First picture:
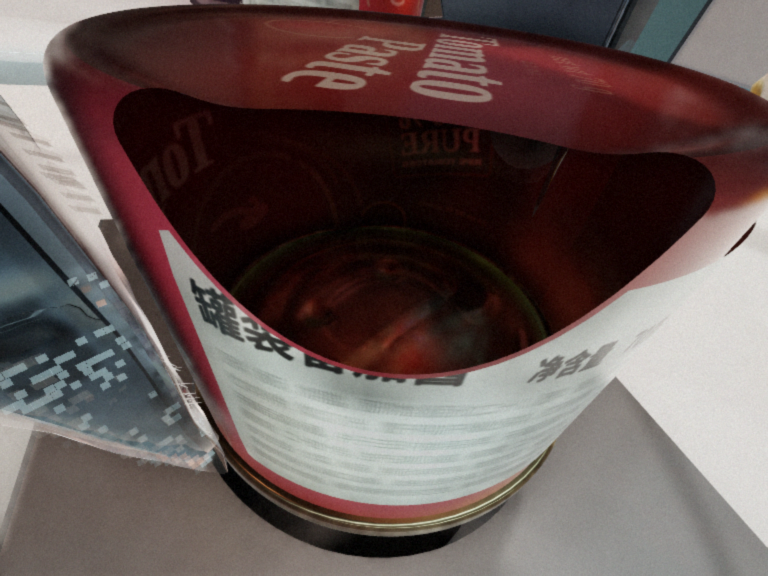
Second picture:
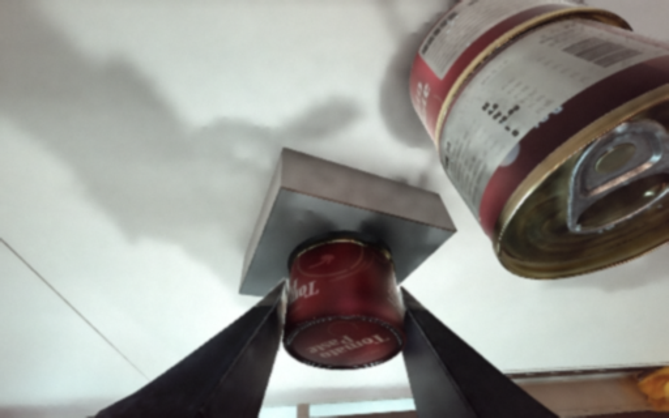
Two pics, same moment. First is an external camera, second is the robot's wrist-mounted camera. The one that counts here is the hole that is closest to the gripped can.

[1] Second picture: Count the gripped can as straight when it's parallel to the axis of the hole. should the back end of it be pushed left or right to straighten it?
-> right
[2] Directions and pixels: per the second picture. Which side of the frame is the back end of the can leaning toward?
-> Left
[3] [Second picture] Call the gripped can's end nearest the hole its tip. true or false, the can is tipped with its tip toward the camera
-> false
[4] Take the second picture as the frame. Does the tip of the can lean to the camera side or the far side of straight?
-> It leans to the far side, by 6°.
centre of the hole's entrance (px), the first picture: [376, 352]
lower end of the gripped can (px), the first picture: [384, 334]
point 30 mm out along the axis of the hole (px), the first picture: [428, 194]
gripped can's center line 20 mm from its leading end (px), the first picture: [398, 228]
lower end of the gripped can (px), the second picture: [341, 271]
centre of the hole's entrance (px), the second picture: [340, 263]
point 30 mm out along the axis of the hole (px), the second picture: [346, 319]
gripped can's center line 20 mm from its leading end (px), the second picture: [343, 306]
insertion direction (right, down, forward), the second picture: [-0.08, -0.72, 0.69]
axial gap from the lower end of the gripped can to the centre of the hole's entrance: 4.6 mm
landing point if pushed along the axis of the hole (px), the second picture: [341, 263]
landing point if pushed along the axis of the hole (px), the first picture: [378, 351]
